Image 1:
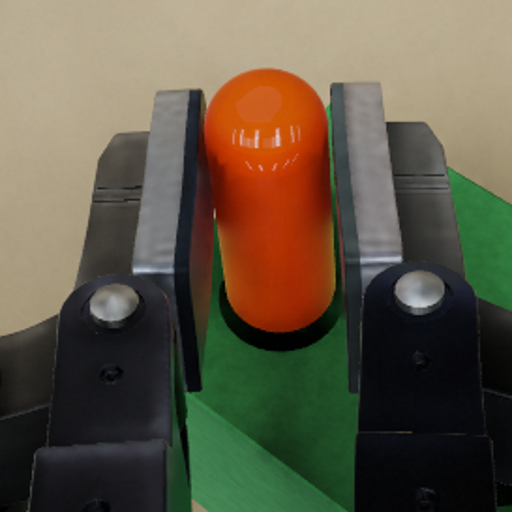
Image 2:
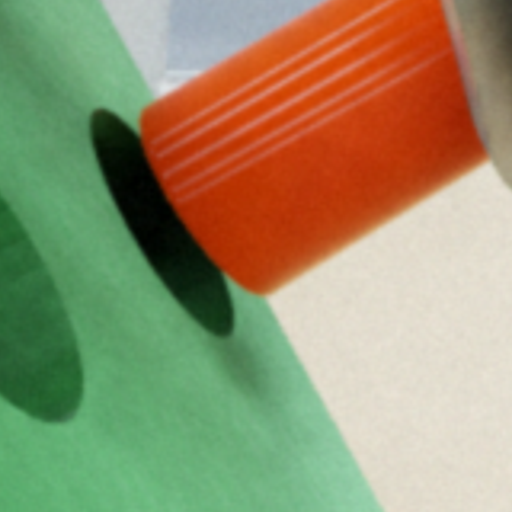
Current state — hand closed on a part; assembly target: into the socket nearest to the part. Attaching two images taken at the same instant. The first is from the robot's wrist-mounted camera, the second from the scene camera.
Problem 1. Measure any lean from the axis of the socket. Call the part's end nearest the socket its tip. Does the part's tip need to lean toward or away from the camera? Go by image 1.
It needs to lean toward the camera.

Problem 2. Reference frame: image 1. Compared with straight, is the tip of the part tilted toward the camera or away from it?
The tip is tilted 4° away from the camera.
